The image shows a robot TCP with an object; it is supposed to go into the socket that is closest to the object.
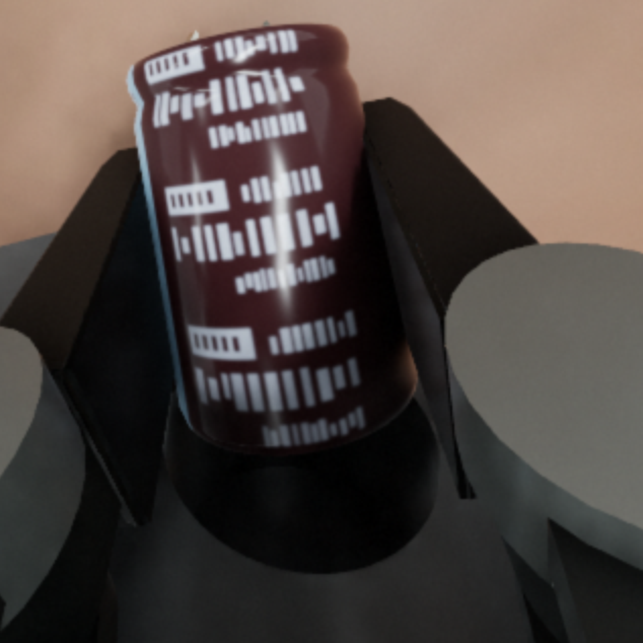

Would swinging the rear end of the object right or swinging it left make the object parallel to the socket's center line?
Right
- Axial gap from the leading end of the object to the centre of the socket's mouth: 5.8 mm
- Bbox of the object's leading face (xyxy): [181, 335, 420, 462]
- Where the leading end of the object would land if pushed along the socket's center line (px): (296, 421)
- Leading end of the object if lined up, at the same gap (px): (297, 385)
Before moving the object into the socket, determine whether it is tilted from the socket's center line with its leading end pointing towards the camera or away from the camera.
Towards
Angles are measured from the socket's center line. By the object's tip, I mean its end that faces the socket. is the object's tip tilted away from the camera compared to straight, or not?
no
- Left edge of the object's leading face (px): (185, 397)
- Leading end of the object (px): (297, 384)
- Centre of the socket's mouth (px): (296, 422)
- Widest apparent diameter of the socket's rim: 284 px
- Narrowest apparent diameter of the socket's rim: 231 px
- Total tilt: 19°
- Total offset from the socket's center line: 0.2 mm
